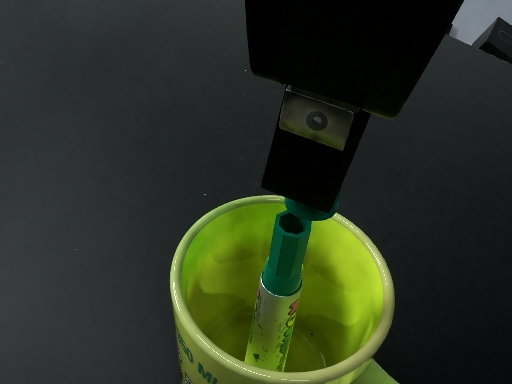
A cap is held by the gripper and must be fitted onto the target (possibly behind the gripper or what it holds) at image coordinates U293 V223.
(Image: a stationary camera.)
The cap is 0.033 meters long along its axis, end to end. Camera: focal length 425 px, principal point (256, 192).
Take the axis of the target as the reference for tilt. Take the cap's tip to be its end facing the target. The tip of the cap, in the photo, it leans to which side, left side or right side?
right
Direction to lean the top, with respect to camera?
Toward the camera.
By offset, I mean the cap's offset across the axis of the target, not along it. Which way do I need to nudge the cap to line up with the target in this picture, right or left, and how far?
Left, 4.4 mm
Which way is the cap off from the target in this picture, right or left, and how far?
Right, 4.4 mm
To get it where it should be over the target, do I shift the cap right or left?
left
